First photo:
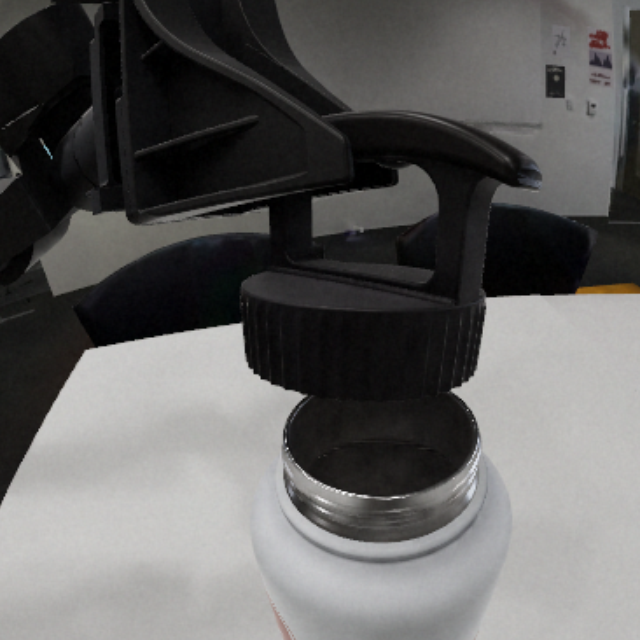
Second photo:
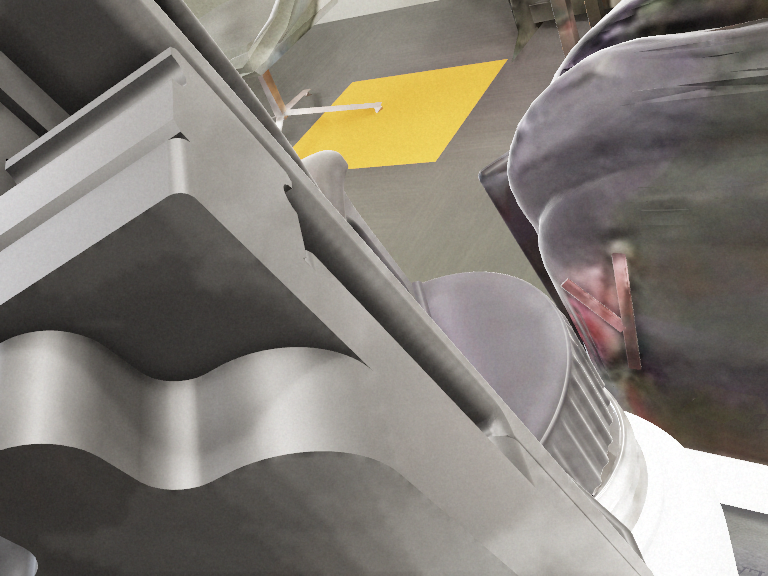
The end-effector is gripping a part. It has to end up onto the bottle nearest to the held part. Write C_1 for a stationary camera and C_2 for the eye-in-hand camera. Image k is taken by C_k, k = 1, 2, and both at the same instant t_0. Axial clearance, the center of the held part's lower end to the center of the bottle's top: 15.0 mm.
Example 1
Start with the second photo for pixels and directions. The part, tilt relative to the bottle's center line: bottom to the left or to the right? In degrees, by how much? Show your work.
Bottom at (463, 455)
10 mm back along its center line: (441, 429)
If it were straight, that would be at (449, 423)
The difference has a component of 9.6 px to the left
At about 4.72 px/mm, that's 9.6 / 4.72 = 2.0 mm
Its tail end leans asin(2.0 / 10) = 12° that way, so its bottom points to the right
Answer: 12 degrees right
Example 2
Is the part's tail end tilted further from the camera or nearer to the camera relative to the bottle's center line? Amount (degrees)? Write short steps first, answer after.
Bottom at (463, 455)
10 mm back along its center line: (441, 429)
If it were straight, that would be at (449, 423)
The difference has a component of 1.6 px nearer to the camera
At about 3.22 px/mm, that's 1.6 / 3.22 = 0.5 mm
Its tail end leans asin(0.5 / 10) = 3° that way, so its bottom points further from the camera
Answer: 3 degrees nearer
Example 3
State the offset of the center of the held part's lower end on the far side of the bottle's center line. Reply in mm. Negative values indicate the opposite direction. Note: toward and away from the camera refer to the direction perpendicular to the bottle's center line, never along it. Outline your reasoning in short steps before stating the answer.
The second photo: bottom at (463, 455), bottle at (505, 446)
The first photo: bottom at (361, 354), bottle at (381, 425)
Let g be the gap along the axis, d the offset away from the second photo's camera, and s the offset to the right in the second photo
s ≈ -9.5 mm
In the second photo it looks 1.4 mm out along the axis: 0.71 g + 0.7 d + 0.02 s = 1.4
In the first photo it looks 21.1 mm out along the axis: 0.78 g - 0.35 d - 0.52 s = 21.1
Solving: g = 14.9 mm, d = -12.9 mm
Answer: -12.9
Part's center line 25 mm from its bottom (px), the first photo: (363, 270)
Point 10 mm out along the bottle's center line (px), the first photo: (380, 397)
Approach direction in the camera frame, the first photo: [0.10, 0.77, 0.63]
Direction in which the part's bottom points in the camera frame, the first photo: [0.01, 0.88, 0.48]
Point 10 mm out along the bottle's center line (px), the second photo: (493, 417)
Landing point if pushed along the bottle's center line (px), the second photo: (483, 499)
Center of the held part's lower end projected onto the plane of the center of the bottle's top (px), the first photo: (363, 395)
